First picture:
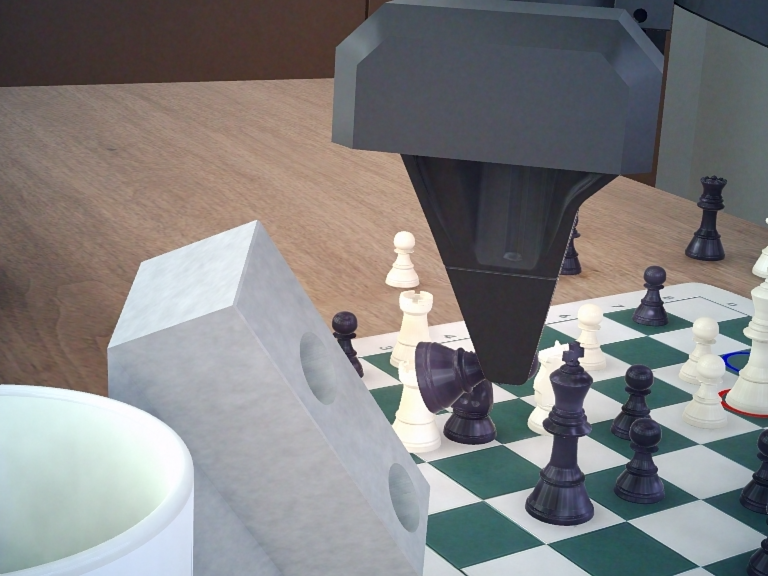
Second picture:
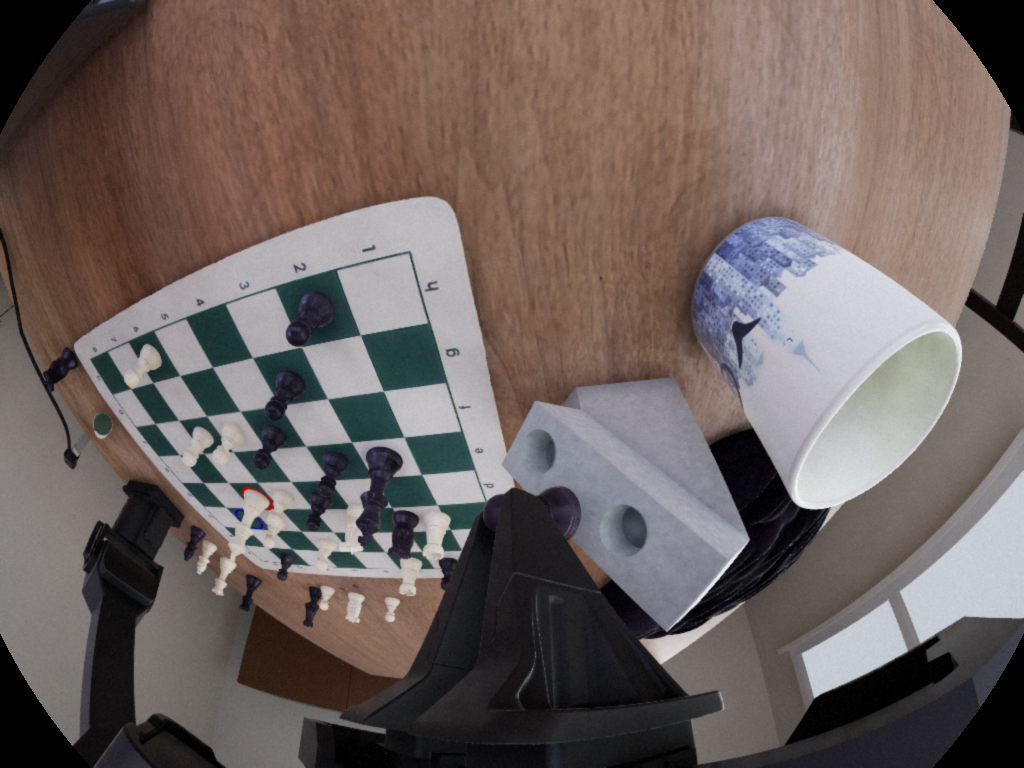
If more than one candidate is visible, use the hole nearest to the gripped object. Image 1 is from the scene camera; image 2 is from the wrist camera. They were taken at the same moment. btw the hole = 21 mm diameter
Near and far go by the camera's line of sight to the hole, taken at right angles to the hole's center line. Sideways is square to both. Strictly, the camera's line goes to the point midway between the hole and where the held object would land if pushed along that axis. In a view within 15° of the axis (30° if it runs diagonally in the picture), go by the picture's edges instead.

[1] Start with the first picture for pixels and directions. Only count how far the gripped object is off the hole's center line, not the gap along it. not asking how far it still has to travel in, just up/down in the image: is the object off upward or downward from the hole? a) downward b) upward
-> a
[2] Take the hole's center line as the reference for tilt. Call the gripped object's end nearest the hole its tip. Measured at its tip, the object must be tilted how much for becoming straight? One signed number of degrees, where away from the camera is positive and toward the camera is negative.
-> +2°
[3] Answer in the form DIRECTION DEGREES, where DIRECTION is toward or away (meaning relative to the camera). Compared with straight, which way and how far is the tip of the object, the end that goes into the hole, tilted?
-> toward 2
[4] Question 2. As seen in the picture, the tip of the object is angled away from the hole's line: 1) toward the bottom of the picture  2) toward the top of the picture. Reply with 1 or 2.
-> 2
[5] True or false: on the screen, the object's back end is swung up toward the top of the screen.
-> False
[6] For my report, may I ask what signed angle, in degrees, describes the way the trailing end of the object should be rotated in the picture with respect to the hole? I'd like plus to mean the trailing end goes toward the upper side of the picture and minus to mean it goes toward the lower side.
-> +5°
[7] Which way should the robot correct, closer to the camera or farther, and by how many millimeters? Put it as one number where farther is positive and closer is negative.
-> -8.0 mm
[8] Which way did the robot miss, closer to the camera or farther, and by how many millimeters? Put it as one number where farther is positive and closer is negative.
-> +8.0 mm
